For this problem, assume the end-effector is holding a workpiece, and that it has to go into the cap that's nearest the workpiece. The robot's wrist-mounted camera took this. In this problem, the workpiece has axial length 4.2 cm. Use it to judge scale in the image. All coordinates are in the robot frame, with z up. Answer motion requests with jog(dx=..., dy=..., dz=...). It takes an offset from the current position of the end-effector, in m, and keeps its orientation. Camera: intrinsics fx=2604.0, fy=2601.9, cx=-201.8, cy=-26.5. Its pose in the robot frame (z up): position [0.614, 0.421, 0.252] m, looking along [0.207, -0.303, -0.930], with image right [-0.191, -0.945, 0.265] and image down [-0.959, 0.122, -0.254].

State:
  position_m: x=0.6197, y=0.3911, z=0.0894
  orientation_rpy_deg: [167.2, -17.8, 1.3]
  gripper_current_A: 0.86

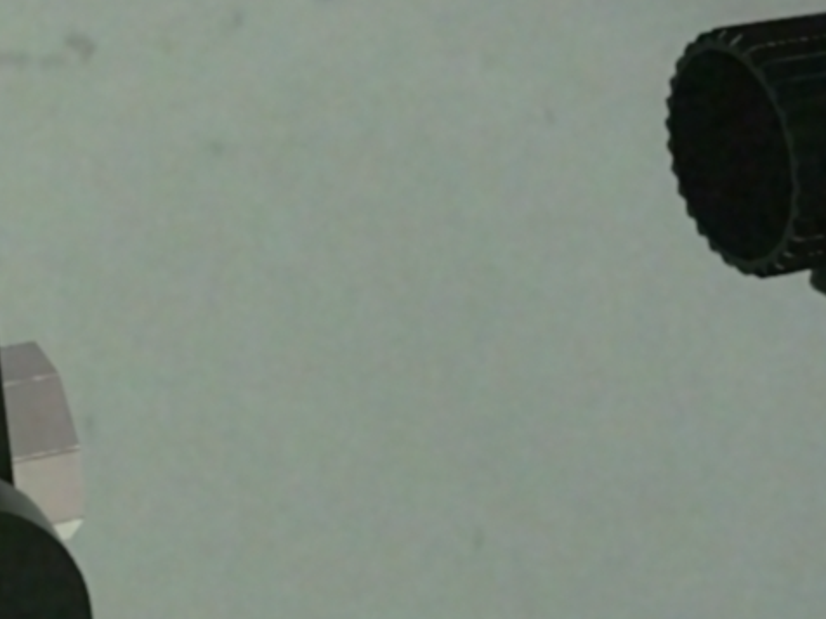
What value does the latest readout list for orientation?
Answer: [167.2, -17.8, 1.3]

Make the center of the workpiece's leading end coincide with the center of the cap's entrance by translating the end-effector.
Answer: jog(dx=0.0091, dy=-0.0445, dz=0.0099)

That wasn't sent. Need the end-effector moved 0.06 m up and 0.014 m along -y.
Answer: jog(dx=0.0000, dy=-0.0140, dz=0.0600)
